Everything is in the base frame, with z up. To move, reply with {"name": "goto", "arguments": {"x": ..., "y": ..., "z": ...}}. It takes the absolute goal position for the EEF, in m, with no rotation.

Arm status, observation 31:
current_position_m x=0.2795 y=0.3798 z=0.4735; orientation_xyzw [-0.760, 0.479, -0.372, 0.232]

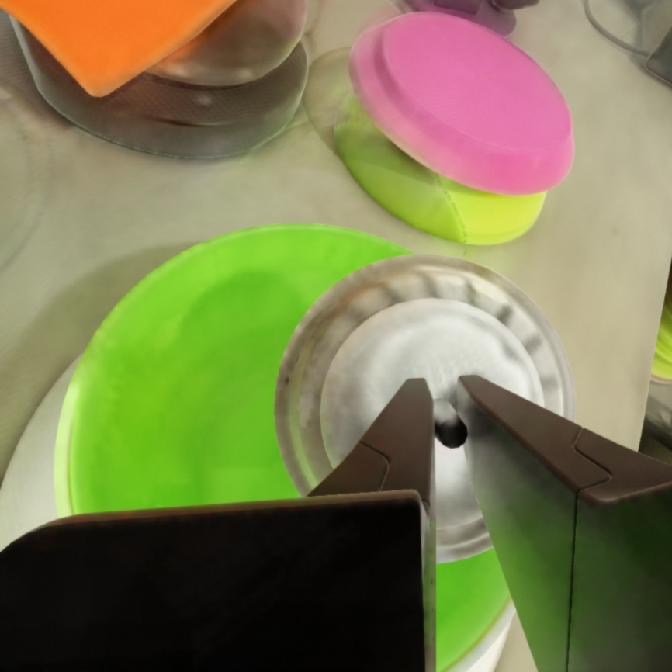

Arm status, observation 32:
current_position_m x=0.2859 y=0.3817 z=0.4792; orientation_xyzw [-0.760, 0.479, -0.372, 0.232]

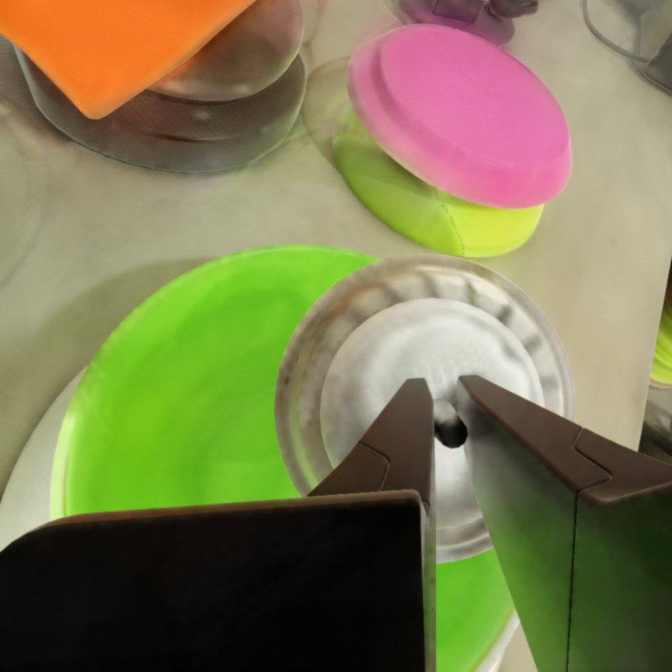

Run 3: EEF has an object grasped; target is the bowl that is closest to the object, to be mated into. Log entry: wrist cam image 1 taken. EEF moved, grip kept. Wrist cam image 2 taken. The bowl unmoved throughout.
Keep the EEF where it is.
{"name": "goto", "arguments": {"x": 0.2859, "y": 0.3817, "z": 0.4792}}
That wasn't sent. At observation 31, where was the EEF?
x=0.2795 y=0.3798 z=0.4735
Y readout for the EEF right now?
0.3817 m
